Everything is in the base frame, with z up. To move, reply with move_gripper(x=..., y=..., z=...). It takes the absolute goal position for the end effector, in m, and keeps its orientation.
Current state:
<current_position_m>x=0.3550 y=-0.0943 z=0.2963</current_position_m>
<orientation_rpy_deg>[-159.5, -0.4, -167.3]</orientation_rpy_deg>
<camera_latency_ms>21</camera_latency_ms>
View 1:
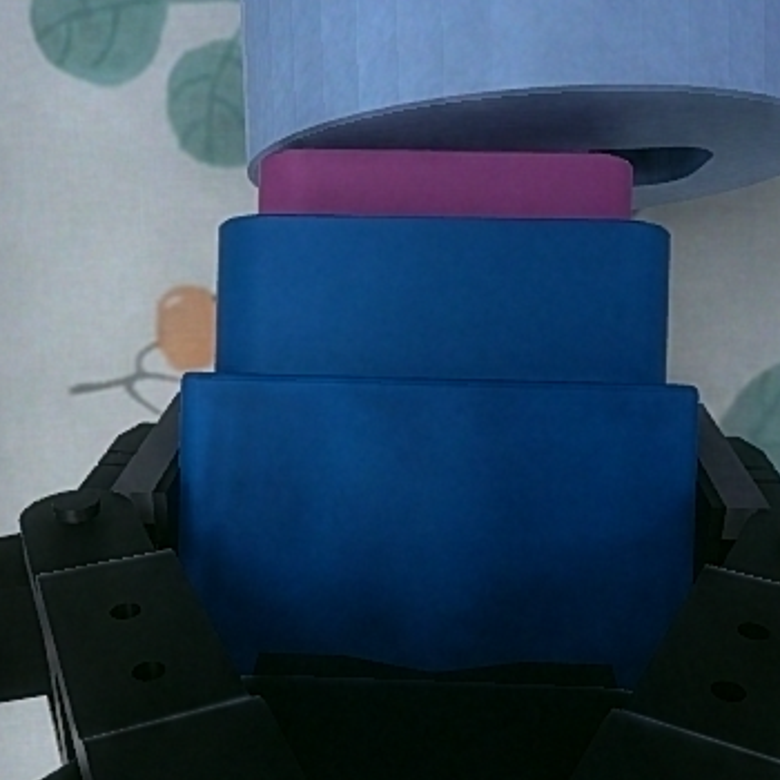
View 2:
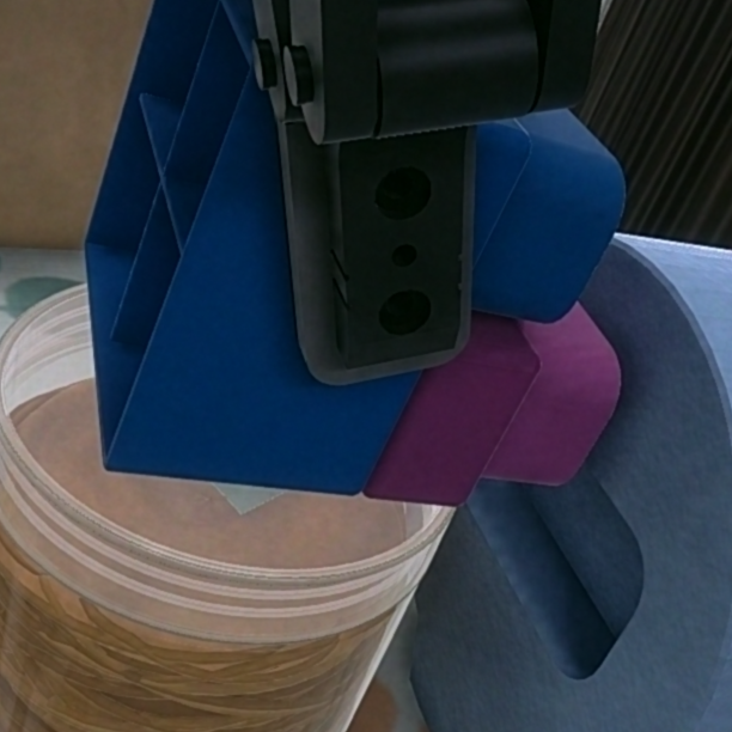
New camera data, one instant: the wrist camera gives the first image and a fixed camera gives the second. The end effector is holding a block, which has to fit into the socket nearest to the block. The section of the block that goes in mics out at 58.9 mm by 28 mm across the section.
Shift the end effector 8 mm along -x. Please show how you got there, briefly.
Now at x=0.3550 y=-0.0943 z=0.2963
Move by x=-0.0080 y=0.0000 z=0.0000
x: 0.3550 - 0.0080 = 0.3470
y: -0.0943 + 0.0000 = -0.0943
z: 0.2963 + 0.0000 = 0.2963
Final answer: move_gripper(x=0.3470, y=-0.0943, z=0.2963)
